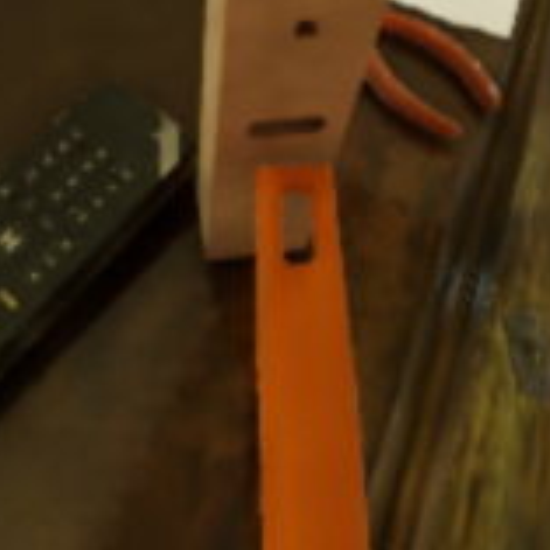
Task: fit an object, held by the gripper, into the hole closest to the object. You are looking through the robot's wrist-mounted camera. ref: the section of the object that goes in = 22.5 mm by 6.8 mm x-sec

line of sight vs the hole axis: 57°
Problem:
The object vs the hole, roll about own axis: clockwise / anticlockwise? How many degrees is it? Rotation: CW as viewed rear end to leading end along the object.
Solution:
anticlockwise, 6°
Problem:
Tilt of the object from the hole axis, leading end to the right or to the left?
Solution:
right
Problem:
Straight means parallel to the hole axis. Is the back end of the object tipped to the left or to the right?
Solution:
left
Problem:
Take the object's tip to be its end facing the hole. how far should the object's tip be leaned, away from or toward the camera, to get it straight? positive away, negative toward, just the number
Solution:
-7°
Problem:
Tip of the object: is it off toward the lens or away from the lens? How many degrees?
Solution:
Away from the lens, 7°
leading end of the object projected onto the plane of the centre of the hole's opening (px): (287, 143)
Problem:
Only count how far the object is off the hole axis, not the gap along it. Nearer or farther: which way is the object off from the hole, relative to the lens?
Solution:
Farther
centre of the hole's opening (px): (286, 127)
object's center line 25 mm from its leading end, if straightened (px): (312, 248)
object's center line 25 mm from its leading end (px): (298, 245)
